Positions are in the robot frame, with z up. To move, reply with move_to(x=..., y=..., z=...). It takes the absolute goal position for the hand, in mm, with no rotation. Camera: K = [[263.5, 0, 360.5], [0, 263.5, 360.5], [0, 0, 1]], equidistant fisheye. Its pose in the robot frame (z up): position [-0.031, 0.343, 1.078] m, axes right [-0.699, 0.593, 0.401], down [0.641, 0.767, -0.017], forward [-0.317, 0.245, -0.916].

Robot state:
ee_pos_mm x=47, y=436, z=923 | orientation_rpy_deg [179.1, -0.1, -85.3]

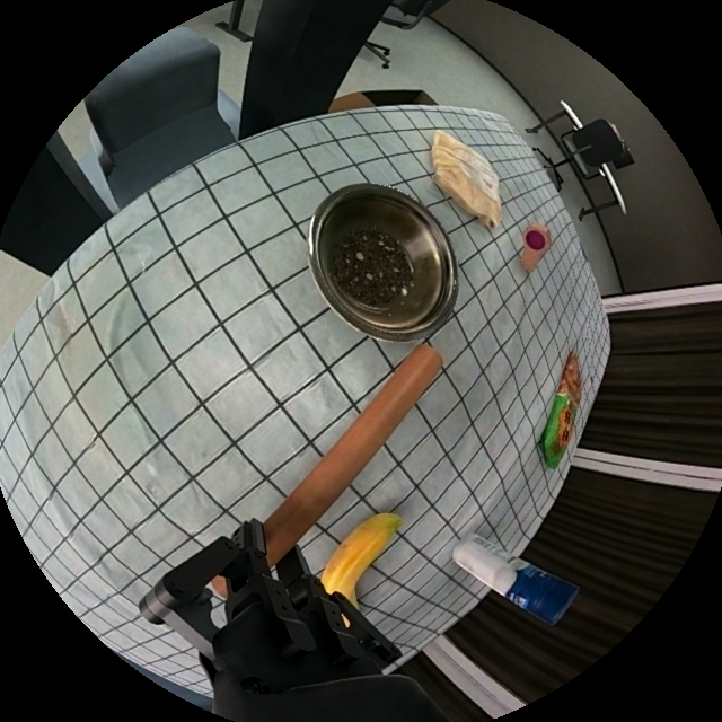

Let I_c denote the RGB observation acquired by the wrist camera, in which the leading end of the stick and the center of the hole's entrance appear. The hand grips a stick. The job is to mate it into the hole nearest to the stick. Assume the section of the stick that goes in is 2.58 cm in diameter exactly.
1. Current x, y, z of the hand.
x=47, y=436, z=923
